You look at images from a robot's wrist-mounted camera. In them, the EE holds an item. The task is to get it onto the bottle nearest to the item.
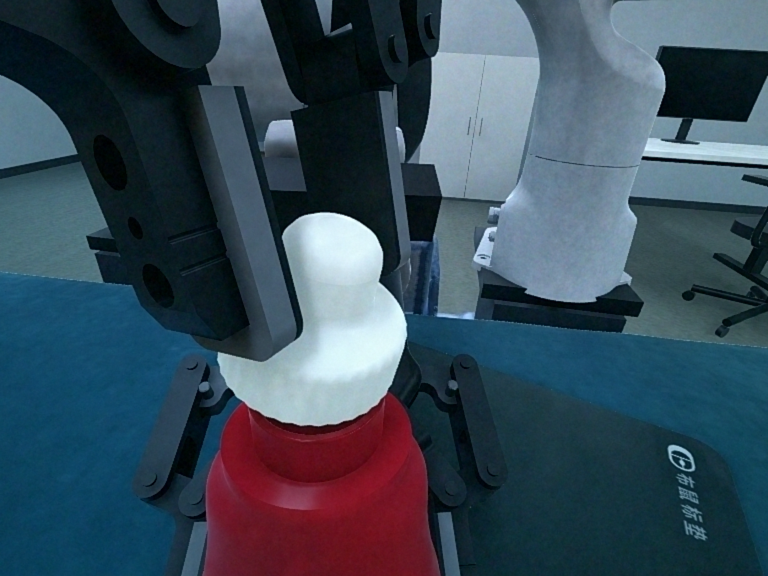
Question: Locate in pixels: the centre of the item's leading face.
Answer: [310, 351]
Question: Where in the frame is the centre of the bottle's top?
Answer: [318, 386]
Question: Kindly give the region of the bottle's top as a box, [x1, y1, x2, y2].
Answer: [247, 346, 385, 442]
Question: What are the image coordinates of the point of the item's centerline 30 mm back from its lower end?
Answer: [335, 235]
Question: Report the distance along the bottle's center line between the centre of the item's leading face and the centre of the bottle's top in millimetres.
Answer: 6.2 mm
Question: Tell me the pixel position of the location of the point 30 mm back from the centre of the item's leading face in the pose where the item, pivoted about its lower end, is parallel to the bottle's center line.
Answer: [305, 223]
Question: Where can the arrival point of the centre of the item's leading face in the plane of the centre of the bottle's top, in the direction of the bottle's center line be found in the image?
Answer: [311, 373]
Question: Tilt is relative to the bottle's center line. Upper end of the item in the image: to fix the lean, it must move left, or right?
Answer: left
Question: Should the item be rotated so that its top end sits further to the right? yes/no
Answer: no
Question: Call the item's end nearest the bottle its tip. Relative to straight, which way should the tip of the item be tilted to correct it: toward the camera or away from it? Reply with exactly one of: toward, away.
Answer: toward
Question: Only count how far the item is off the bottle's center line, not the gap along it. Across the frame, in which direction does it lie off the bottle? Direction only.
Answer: left
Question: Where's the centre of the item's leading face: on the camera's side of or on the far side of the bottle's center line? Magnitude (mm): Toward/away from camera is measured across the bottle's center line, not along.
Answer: Far side, 4.8 mm
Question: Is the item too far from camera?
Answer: Yes
